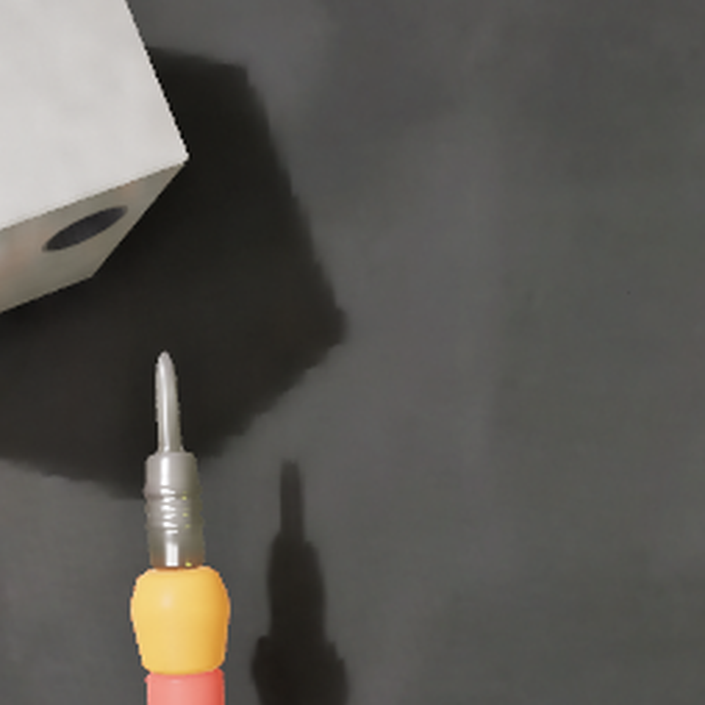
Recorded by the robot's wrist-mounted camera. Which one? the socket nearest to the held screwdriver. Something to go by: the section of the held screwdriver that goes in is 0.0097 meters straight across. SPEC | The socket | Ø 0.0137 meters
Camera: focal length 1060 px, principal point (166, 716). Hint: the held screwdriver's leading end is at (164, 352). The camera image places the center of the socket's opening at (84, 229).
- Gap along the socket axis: 22.1 mm

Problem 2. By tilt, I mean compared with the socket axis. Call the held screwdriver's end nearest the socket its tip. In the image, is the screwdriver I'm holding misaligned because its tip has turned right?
Yes

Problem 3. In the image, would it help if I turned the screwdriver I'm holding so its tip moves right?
No
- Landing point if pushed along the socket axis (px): (107, 218)
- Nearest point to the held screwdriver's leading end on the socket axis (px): (142, 362)
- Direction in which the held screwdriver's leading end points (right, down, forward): [-0.07, -0.98, -0.21]

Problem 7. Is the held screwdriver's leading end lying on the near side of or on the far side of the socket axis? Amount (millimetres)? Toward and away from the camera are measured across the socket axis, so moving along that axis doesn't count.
Near side, 0.1 mm
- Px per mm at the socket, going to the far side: 1.5
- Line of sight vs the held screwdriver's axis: 83.2 degrees
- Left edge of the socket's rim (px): (45, 248)
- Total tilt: 20.4 degrees
